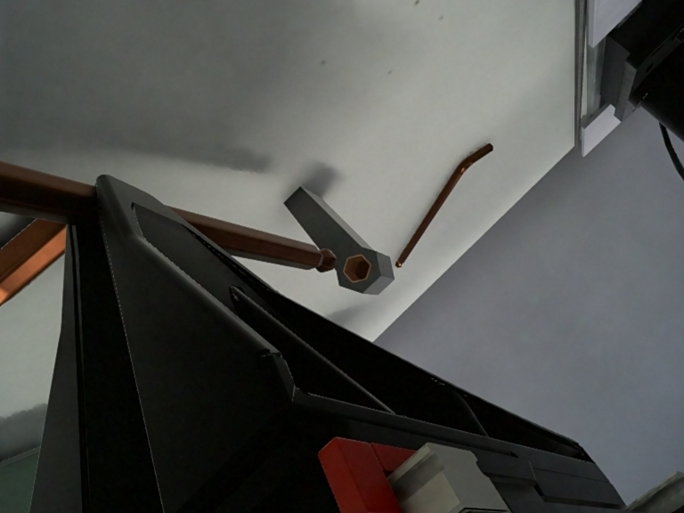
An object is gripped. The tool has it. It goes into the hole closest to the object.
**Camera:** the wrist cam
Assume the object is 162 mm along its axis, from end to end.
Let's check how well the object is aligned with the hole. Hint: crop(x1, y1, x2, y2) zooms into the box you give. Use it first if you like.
crop(310, 220, 420, 330)
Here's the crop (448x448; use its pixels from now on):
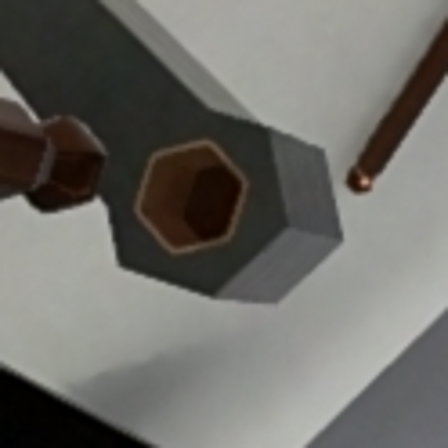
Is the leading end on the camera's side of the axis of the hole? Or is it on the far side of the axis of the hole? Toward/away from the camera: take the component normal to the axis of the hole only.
Far side
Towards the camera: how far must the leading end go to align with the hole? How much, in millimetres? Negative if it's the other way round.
3.4
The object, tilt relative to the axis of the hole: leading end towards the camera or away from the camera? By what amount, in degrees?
12.8° towards
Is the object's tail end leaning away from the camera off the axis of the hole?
Yes
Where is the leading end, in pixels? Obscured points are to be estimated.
[80, 170]
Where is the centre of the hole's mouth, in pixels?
[191, 196]
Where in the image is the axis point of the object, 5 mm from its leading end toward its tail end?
[51, 163]
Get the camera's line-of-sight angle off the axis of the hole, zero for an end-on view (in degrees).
15.4
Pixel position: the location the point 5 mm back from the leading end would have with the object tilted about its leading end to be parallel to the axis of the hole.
[62, 166]
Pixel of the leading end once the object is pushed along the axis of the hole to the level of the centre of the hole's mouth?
[158, 190]
